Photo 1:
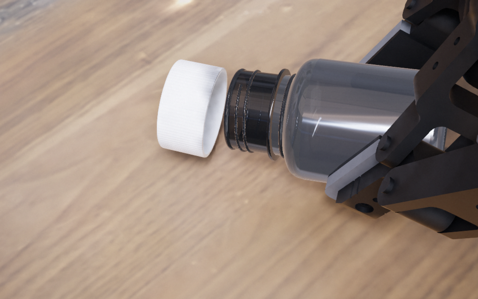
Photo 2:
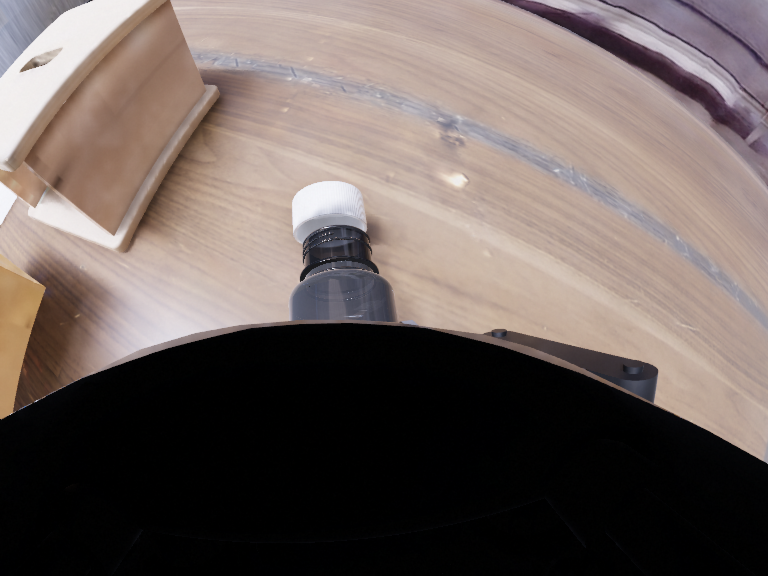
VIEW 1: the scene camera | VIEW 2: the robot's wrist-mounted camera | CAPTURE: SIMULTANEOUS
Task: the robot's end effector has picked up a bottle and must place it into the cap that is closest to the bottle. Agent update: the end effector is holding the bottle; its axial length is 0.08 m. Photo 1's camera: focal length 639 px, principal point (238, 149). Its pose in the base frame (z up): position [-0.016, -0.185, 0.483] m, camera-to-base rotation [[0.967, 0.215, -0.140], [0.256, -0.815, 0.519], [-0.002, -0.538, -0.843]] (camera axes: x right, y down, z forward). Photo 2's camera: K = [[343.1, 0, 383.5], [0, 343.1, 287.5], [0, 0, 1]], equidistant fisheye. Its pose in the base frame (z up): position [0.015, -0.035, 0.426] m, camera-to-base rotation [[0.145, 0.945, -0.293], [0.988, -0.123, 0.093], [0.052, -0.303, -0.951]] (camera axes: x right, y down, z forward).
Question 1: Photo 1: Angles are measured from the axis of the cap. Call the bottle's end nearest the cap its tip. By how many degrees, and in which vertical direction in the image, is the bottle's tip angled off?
4° down

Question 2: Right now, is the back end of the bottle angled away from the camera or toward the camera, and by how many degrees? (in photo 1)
Toward the camera, 7 degrees

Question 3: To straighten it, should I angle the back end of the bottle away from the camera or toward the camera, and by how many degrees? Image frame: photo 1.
Away from the camera, 7 degrees
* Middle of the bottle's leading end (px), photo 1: (235, 109)
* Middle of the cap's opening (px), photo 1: (215, 113)
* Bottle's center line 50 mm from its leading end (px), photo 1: (361, 125)
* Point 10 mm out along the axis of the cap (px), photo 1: (239, 118)
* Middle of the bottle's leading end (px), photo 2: (336, 244)
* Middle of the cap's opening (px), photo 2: (330, 232)
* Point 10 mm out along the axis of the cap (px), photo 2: (332, 250)
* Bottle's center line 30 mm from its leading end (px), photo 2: (341, 301)
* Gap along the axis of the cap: 7.8 mm
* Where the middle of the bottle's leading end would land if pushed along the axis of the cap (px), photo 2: (335, 229)
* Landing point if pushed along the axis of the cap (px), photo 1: (216, 105)

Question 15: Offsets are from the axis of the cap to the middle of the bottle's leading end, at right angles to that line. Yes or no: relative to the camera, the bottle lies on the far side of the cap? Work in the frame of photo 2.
No

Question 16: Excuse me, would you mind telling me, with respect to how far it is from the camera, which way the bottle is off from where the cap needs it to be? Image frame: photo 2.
Too near the camera
